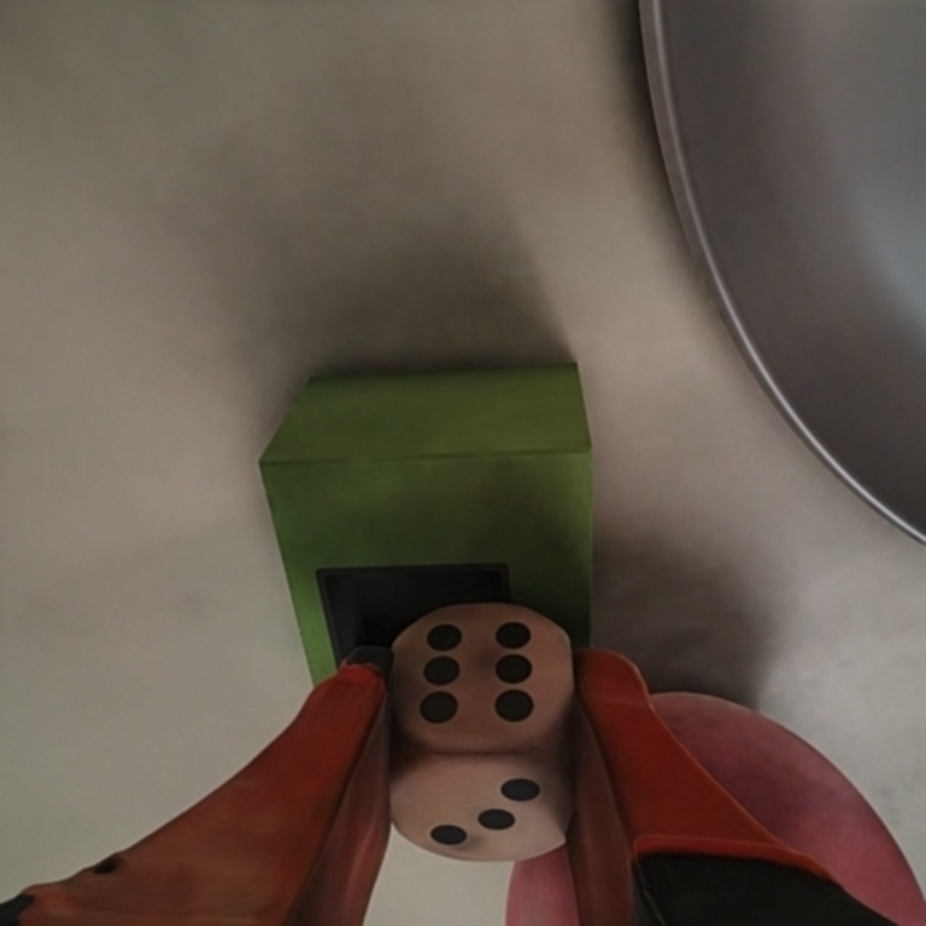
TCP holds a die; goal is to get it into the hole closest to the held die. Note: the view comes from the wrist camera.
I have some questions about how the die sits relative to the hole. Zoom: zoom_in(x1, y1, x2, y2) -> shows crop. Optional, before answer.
zoom_in(210, 366, 770, 926)
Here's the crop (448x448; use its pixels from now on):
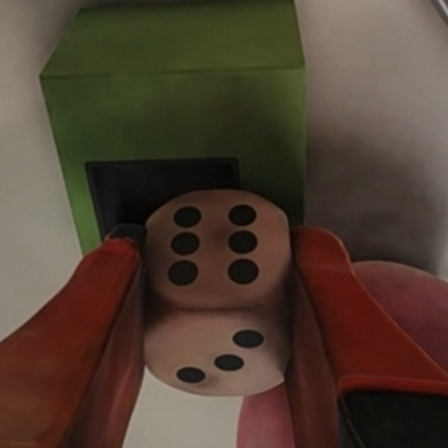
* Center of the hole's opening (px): [169, 221]
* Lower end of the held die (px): [221, 234]
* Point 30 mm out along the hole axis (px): [149, 339]
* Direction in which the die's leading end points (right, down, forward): [0.04, -0.58, 0.81]
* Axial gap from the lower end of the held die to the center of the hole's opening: 3.4 mm
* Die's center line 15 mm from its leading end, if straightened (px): [218, 290]
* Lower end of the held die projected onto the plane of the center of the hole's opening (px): [221, 224]
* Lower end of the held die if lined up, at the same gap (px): [167, 232]

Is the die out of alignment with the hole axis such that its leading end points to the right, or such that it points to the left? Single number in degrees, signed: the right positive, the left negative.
-2

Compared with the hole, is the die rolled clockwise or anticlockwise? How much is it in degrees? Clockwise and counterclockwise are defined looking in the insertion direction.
0°

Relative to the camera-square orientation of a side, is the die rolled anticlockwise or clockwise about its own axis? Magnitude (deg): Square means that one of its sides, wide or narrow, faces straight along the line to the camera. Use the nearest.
5° anticlockwise

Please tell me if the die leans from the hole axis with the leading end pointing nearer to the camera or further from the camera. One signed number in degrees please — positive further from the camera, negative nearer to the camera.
-6

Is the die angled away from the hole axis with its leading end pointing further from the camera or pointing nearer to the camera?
Nearer
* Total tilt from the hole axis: 7°
